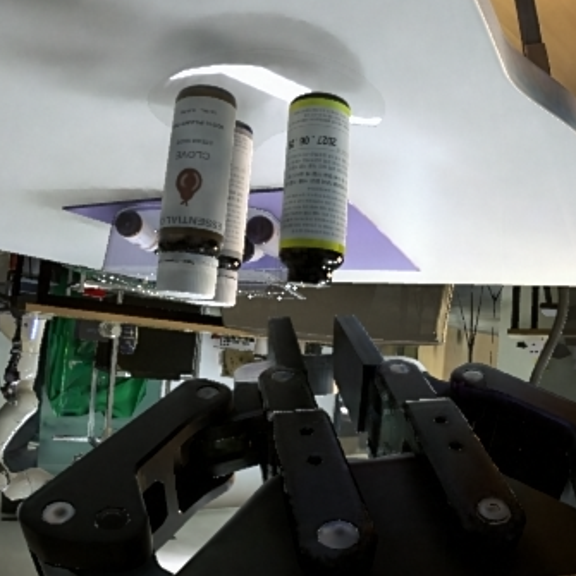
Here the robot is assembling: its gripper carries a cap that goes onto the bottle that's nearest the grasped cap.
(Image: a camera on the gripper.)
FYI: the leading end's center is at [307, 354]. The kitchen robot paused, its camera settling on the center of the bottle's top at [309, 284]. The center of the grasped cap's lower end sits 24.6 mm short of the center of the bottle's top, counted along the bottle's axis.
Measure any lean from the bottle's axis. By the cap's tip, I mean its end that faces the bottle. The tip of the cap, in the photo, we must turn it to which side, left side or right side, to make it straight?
right

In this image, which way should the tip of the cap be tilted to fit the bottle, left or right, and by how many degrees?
Right, 7 degrees

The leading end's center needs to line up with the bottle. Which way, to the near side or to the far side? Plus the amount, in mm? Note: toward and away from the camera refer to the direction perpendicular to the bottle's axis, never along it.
Unclear from this view: somewhere between 3 mm to the near side and 18 mm to the far side. I'd look again from closer, or from another side.

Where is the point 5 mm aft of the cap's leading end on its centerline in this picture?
[307, 368]

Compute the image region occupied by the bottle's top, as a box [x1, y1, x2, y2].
[286, 280, 331, 287]

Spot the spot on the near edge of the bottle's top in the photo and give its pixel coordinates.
[309, 281]

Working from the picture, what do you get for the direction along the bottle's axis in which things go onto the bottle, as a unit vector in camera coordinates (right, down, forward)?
[0.10, -0.99, 0.08]

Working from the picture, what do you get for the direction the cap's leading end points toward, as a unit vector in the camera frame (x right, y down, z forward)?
[-0.02, -0.99, 0.10]

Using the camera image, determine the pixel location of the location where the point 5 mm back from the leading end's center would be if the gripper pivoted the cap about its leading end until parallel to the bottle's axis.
[305, 368]

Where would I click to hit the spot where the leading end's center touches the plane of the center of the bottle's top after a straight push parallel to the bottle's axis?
[313, 284]
